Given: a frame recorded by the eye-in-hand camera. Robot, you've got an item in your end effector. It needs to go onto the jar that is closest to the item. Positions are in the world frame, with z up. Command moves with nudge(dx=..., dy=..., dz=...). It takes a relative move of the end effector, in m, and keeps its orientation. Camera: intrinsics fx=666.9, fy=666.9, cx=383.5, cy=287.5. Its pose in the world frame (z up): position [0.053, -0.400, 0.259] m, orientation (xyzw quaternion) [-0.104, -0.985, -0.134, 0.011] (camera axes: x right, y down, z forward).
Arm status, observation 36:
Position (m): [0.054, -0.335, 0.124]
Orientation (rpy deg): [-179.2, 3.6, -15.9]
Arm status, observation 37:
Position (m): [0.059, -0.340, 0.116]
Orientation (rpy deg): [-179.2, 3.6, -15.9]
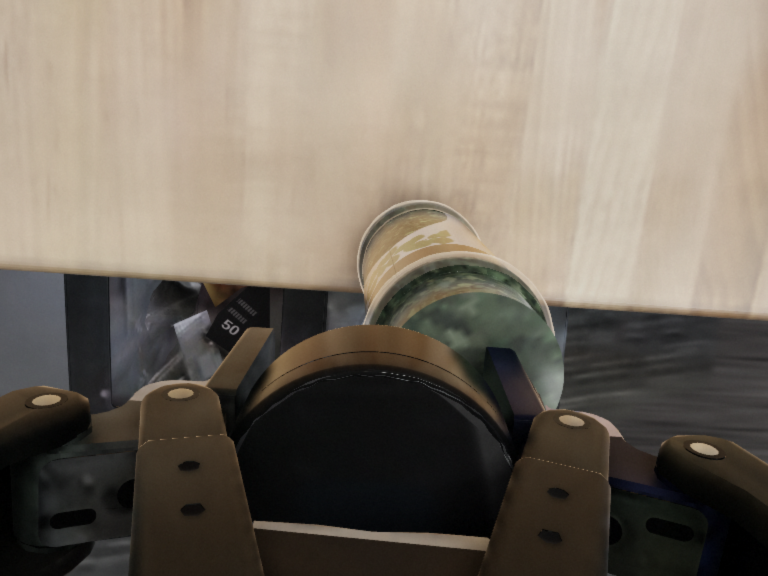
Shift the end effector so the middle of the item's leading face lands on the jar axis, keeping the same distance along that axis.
nudge(dx=-0.023, dy=0.003, dz=0.000)

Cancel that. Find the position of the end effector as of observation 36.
[0.054, -0.335, 0.124]
